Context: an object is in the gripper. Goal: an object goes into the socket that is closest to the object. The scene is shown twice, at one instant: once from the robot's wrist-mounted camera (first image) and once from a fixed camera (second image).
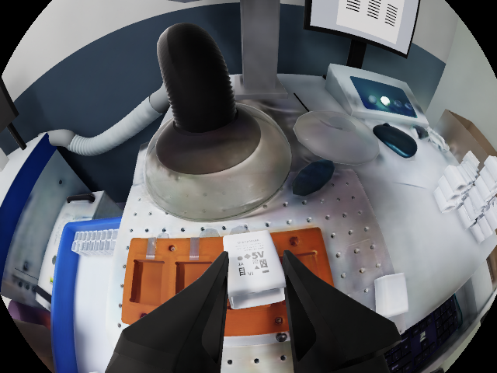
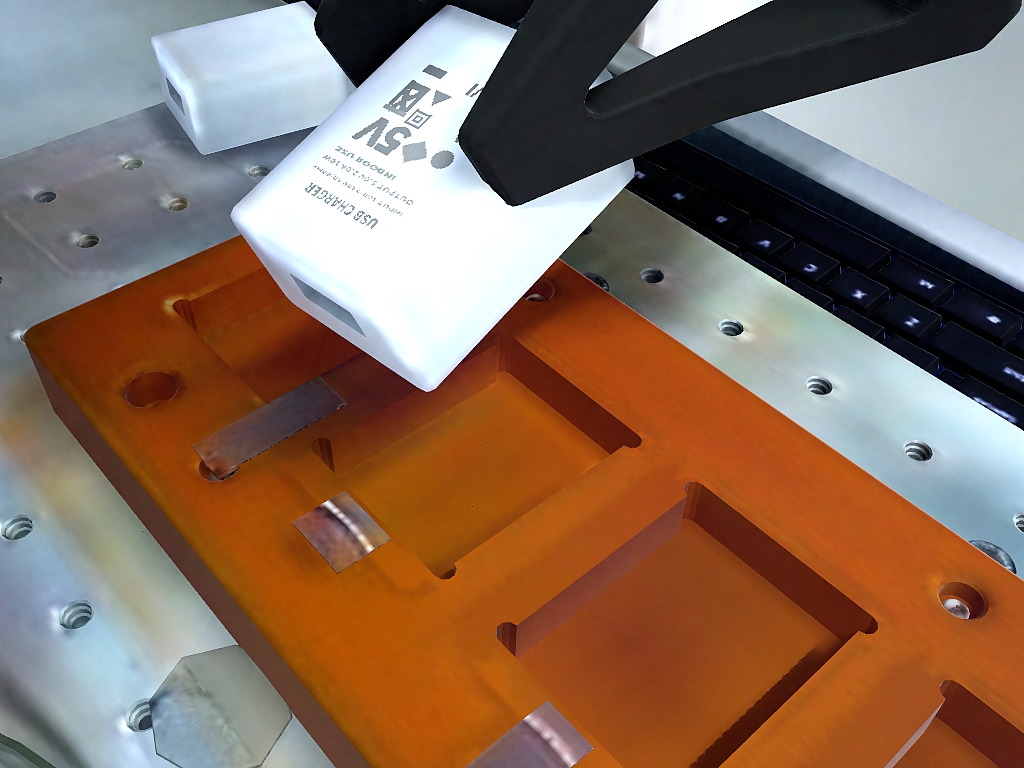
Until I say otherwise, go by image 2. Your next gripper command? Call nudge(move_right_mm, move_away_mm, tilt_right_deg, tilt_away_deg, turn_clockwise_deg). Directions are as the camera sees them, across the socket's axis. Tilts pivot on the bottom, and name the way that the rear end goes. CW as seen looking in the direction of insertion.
nudge(2.7, -4.0, 16, 12, 6)
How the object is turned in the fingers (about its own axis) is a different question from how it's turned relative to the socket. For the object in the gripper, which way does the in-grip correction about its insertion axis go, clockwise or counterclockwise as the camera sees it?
clockwise
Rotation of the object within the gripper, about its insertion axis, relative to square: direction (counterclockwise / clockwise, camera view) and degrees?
counterclockwise, 10°
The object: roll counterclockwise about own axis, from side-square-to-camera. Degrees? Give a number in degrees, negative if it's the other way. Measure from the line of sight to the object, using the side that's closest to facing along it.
29
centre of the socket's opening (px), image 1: (246, 283)
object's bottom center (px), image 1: (252, 276)
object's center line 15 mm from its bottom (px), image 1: (252, 265)
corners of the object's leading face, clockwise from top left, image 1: (226, 254), (267, 248), (283, 300), (232, 309)
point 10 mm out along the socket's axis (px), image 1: (246, 282)
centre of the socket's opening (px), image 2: (477, 443)
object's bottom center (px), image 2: (459, 244)
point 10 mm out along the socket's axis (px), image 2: (477, 404)
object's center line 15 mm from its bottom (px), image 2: (429, 176)
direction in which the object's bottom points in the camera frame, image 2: [0.24, 0.53, 0.81]
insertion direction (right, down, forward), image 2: [-0.02, 0.71, 0.70]
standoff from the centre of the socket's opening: 41.1 mm
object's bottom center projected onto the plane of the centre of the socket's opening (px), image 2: (462, 426)
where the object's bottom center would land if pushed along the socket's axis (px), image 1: (252, 283)
